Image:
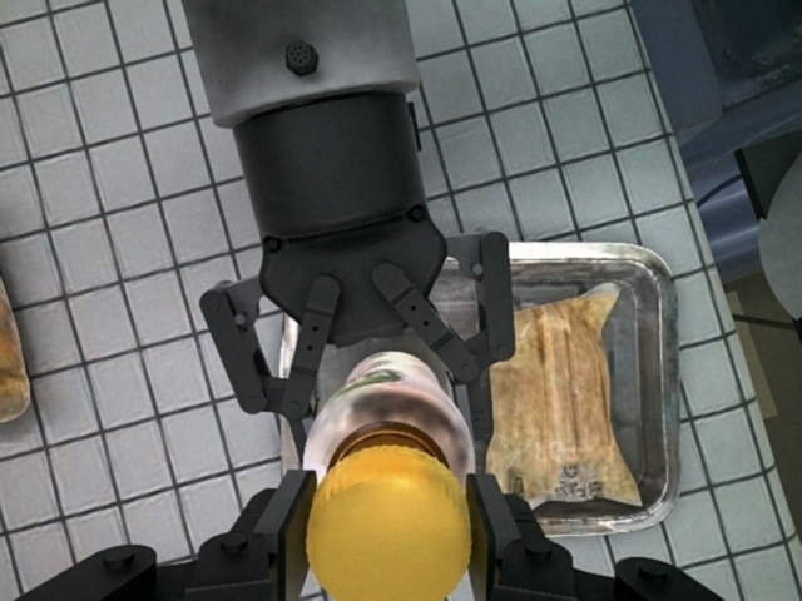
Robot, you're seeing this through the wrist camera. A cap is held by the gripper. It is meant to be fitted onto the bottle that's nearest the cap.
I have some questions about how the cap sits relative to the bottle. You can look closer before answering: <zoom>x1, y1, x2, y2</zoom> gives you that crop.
<zoom>300, 341, 560, 601</zoom>
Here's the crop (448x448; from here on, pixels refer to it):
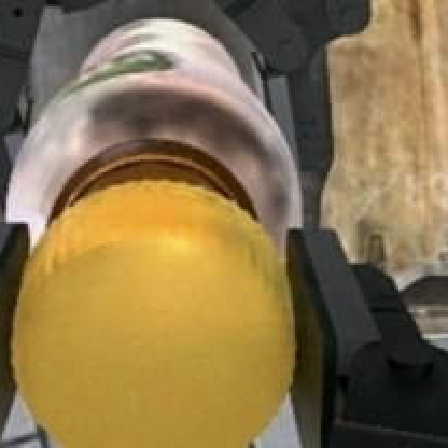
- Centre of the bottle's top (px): (152, 275)
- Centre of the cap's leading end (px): (155, 301)
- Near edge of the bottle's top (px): (155, 174)
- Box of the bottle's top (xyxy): [52, 174, 251, 376]
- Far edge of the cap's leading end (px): (152, 417)
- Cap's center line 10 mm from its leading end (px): (153, 345)
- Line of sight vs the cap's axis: 34°
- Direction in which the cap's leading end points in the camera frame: [0.00, -0.24, 0.97]
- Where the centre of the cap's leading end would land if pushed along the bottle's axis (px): (156, 256)
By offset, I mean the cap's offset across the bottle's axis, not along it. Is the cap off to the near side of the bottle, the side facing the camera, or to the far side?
near
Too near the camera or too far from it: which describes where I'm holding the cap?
Too near the camera.
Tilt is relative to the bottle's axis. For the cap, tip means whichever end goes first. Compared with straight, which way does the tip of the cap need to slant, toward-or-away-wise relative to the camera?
Away from the camera
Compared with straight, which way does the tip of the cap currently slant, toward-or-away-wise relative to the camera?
Toward the camera
